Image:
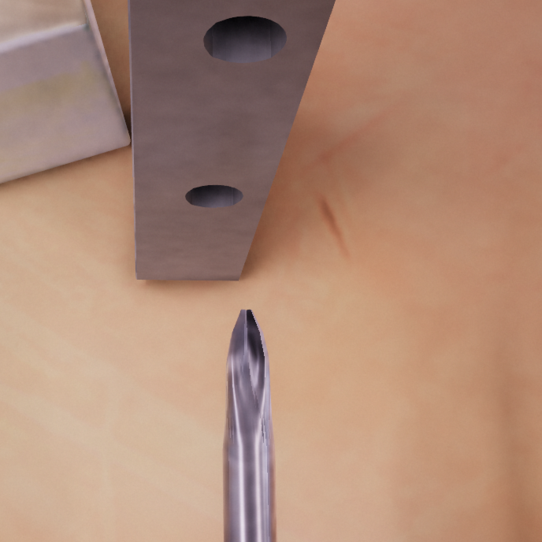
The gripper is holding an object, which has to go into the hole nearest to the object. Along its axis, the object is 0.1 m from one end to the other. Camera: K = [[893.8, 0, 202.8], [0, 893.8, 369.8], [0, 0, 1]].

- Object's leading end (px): x=246, y=310
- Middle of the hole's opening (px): x=244, y=40
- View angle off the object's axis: 72.5 degrees
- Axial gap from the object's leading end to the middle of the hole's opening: 32 mm
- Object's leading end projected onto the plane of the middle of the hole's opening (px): x=241, y=53

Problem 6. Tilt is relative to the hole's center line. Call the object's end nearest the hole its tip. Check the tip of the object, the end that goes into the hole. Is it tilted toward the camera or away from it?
Away from it

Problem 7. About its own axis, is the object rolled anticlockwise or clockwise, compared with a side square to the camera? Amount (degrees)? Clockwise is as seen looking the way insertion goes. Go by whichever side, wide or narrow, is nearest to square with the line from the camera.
5.7 degrees clockwise

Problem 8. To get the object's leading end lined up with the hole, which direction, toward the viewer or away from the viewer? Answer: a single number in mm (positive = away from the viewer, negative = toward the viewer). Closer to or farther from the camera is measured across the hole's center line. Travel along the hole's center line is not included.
-3

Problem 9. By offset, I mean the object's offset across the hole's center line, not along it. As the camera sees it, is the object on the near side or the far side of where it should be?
the far side
